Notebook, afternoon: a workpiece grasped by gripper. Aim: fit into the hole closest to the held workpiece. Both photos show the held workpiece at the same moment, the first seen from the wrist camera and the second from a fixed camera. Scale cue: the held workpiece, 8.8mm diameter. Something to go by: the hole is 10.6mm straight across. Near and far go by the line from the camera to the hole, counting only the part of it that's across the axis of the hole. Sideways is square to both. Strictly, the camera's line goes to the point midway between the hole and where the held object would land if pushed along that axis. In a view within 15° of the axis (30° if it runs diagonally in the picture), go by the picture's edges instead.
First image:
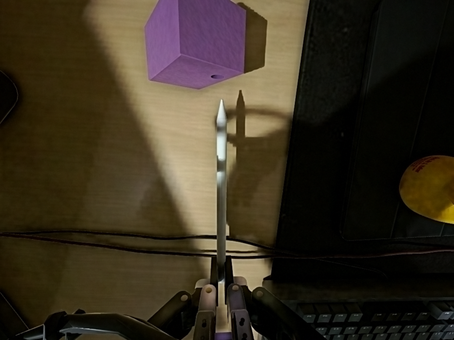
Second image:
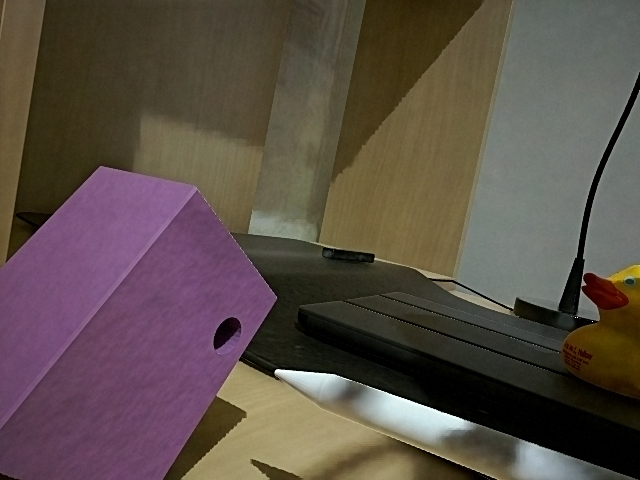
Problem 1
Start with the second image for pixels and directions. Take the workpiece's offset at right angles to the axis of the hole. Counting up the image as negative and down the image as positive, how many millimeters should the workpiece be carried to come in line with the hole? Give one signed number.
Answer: -4 mm

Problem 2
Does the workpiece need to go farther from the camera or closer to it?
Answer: Closer to the camera, by 6 mm.

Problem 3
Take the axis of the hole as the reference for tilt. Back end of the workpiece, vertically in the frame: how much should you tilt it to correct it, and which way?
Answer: 3°, down
